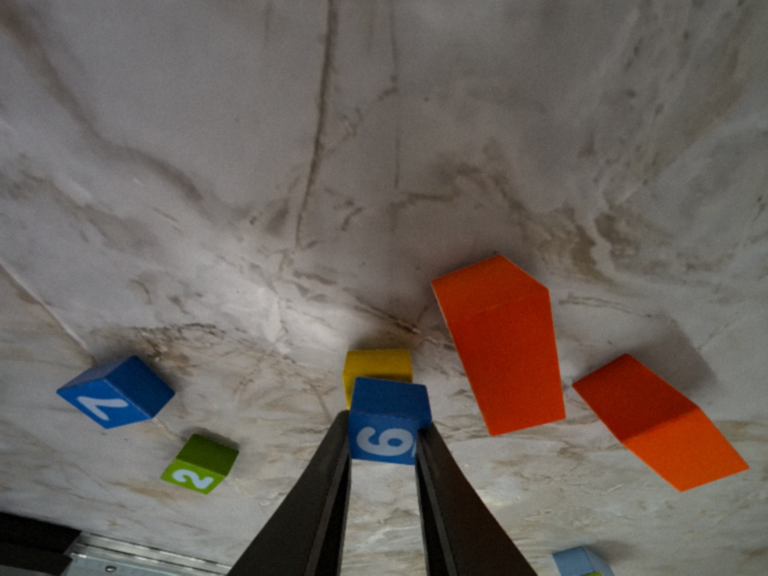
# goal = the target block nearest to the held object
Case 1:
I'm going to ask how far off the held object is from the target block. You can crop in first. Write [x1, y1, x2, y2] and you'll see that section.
[320, 330, 470, 480]
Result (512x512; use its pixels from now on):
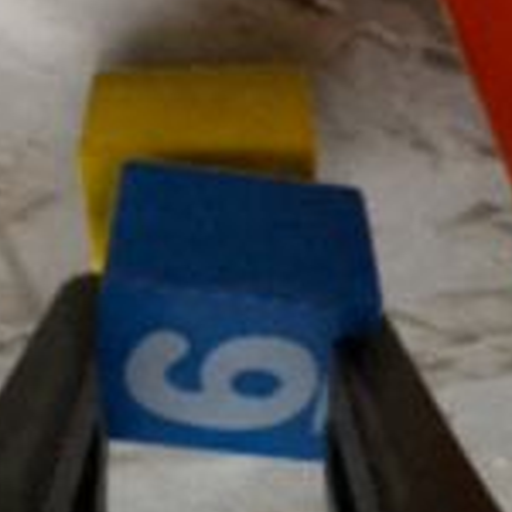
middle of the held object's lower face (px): [225, 251]
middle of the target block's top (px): [200, 235]
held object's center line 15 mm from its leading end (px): [223, 378]
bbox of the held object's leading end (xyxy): [99, 151, 365, 338]
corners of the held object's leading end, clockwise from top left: [120, 151], [365, 182], [315, 338], [99, 313]
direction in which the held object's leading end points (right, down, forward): [0.02, -0.43, 0.90]
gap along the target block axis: 3 mm
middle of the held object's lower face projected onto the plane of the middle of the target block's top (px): [224, 226]

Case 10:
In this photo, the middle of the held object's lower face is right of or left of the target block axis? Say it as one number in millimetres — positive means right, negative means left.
3

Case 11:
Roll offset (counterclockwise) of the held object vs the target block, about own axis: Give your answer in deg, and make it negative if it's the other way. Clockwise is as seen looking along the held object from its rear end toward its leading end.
-10.7

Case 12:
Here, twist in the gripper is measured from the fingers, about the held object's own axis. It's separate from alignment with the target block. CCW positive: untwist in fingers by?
+9.4°

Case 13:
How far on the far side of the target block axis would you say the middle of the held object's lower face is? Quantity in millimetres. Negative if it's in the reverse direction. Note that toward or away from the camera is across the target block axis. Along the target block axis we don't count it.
-2

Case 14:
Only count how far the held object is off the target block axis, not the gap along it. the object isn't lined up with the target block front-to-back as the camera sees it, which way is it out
forward, toward the camera

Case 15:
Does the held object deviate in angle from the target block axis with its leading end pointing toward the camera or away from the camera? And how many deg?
away, 1.4 degrees
